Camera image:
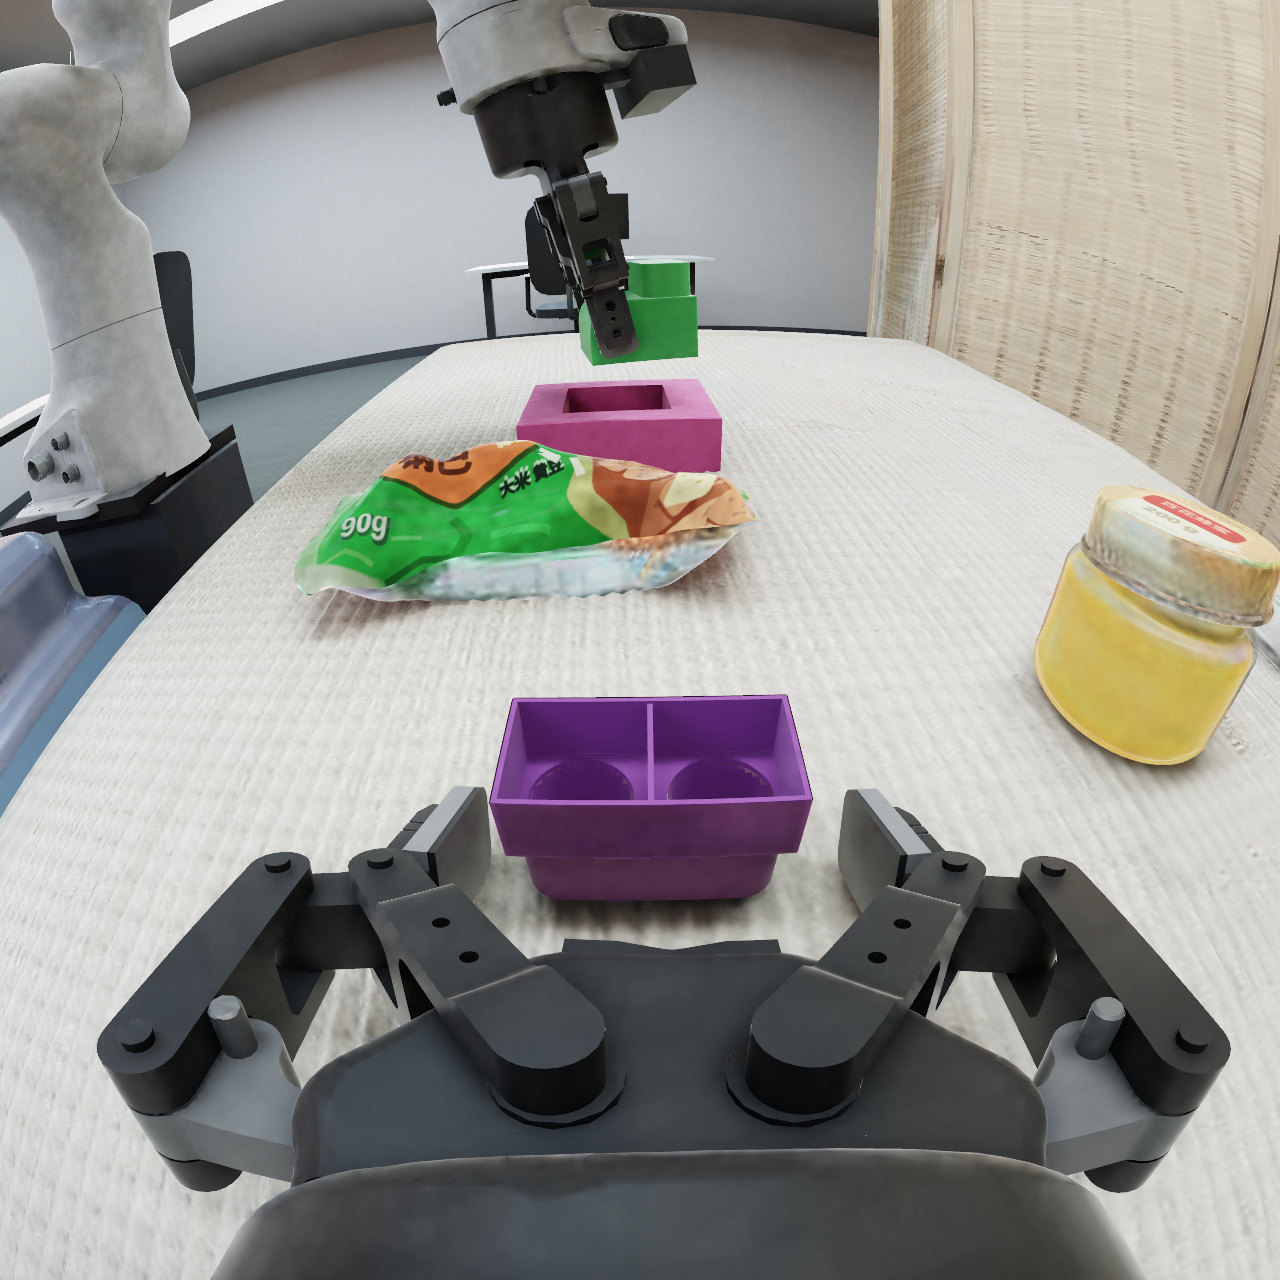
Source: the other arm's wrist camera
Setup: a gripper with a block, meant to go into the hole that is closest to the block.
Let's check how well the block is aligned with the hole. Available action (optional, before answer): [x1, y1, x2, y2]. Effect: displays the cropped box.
[520, 230, 760, 470]
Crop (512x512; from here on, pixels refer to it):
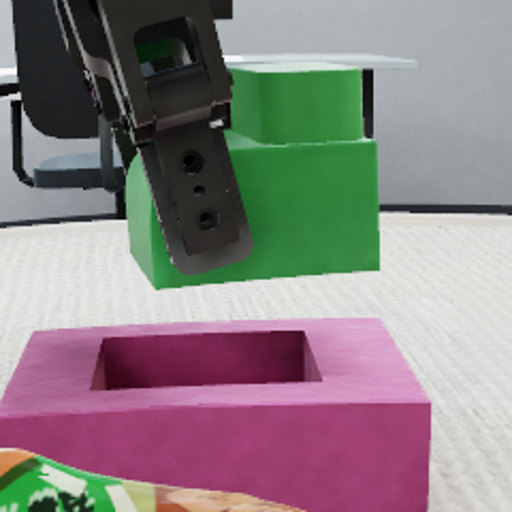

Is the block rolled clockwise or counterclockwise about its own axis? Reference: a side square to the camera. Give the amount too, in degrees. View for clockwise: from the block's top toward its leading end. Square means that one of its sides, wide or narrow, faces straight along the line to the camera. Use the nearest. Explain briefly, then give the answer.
Across its leading end, its midline runs from (141, 270) to (351, 251)
Square to the camera, that would run from (140, 266) to (354, 255)
So it's rolled about 10° counterclockwise
Final answer: counterclockwise, 10 deg

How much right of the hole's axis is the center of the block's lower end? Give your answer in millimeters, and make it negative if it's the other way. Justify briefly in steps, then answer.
Leading end at (247, 259), hole at (204, 357)
Gap along the axis ≈ 29.3 mm
Pushed straight in, it lands at (249, 353)
Its miss has a component of 45.0 px right
Scale that way ≈ 3.35 px/mm
Offset = 45.0 / 3.35 = 13.4 mm
Final answer: 13.4

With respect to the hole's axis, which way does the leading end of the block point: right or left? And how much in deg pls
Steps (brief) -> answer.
Leading end at (247, 259)
50 mm back along its center line: (238, 94)
If it were straight, that would be at (244, 94)
The difference has a component of 6.3 px left
At about 3.55 px/mm, that's 6.3 / 3.55 = 1.8 mm
Its top leans asin(1.8 / 50) = 2° that way, so its leading end points right
Final answer: right, 2 deg

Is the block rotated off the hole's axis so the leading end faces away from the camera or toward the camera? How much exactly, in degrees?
away, 1 deg

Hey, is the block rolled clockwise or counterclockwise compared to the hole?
counterclockwise
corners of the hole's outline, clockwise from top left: (102, 337), (304, 330), (323, 382), (88, 391)
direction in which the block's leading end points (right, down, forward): [0.05, 0.80, 0.60]
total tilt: 2 deg
